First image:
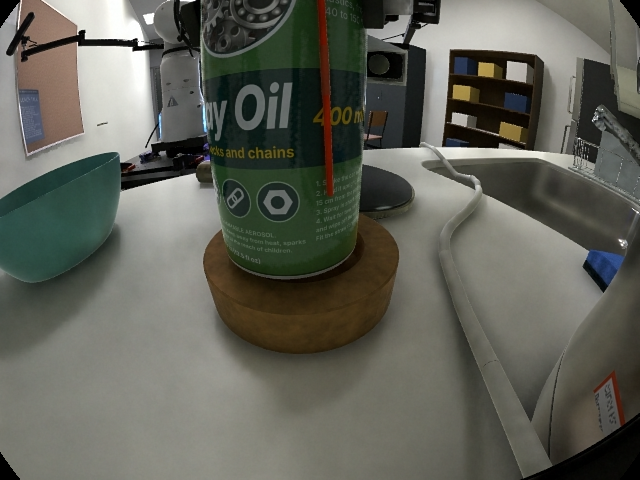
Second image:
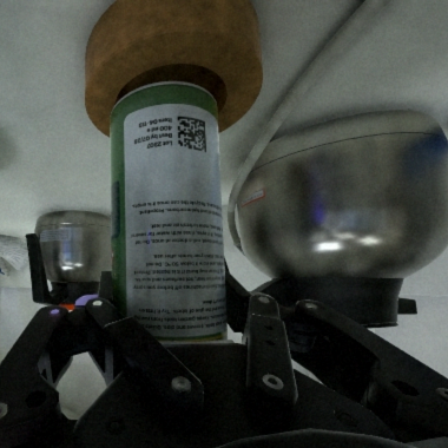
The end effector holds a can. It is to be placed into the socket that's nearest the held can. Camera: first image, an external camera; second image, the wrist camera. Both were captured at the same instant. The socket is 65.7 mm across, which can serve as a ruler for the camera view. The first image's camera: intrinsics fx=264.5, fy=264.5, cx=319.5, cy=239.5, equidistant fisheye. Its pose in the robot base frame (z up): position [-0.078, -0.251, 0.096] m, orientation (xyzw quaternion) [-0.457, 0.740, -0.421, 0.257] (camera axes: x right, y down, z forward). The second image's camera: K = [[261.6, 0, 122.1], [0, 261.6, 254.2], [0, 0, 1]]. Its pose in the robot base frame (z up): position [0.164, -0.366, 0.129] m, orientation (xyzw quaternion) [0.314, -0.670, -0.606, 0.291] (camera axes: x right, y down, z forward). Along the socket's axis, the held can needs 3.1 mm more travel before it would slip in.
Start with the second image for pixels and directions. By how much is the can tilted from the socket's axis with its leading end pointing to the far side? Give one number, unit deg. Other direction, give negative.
-1
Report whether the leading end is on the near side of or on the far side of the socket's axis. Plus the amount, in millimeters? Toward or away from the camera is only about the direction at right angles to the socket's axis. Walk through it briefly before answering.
The second image: leading end at [161, 117], socket at [168, 108]
The first image: leading end at [290, 239], socket at [300, 241]
Let g be the gap along the axis, d the offset away from the second image's camera, and s the offset to the right in the second image
s ≈ -4.3 mm
In the second image it looks 4.3 mm out along the axis: 0.83 g + 0.56 d + 0.01 s = 4.3
In the first image it looks 1.3 mm out along the axis: 0.86 g - 0.51 d - 0.07 s = 1.3
Solving: g = 3.1 mm, d = 3.2 mm
Final answer: Far side, 3.2 mm
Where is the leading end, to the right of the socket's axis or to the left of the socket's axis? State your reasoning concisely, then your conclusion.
Leading end at [161, 117], socket at [168, 108]
Gap along the axis ≈ 3.1 mm
Pushed straight in, it lands at [161, 112]
Its miss has a component of 7.2 px left
Scale that way ≈ 1.66 px/mm
Offset = 7.2 / 1.66 = 4.3 mm
Final answer: Left
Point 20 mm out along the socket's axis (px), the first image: [299, 205]
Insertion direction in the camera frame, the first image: [0.00, 0.86, 0.51]
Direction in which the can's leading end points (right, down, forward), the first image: [0.00, 0.85, 0.53]
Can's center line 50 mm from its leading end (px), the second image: [164, 196]
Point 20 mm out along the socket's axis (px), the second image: [169, 139]
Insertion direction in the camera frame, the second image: [-0.01, -1.00, 0.09]
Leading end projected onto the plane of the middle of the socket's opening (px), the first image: [291, 244]
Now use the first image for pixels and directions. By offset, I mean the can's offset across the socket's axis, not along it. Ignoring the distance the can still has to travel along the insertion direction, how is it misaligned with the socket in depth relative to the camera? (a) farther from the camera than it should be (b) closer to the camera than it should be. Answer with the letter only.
b
